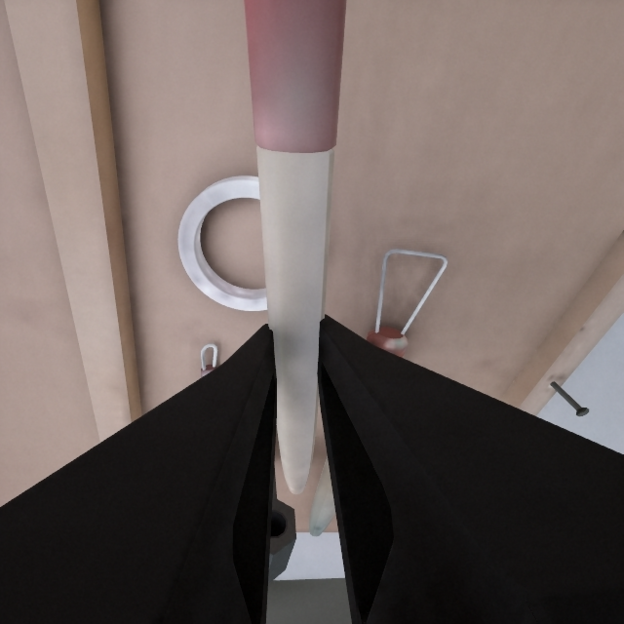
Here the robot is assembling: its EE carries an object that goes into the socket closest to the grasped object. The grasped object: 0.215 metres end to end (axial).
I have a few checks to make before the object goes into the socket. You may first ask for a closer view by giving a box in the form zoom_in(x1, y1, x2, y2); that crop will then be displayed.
zoom_in(200, 440, 360, 600)
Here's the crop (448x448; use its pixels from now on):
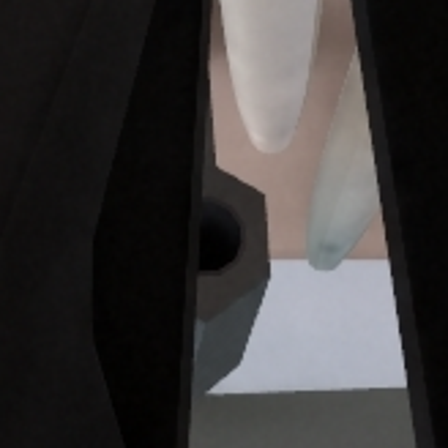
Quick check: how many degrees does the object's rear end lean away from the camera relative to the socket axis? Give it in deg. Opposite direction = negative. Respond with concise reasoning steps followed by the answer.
If it were straight, the object would be seen about 30° from end-on
It's seen about 21° from end-on
Its rear end leans 30 - 21 = 9° closer to the camera, so its leading end points farther from the camera
Final answer: -9
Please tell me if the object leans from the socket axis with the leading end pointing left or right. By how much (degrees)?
8° right
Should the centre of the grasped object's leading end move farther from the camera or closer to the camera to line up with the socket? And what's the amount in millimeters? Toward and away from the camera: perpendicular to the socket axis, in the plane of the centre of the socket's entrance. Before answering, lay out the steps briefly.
Leading end at [271, 137], socket at [204, 234]
Gap along the axis ≈ 35.4 mm
Pushed straight in, it lands at [241, 237]
Its miss has a component of 9.0 px farther from the camera
Scale that way ≈ 5.65 px/mm
Offset = 9.0 / 5.65 = 1.6 mm
Final answer: 1.6 mm closer
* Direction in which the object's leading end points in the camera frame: [-0.03, 0.78, 0.63]
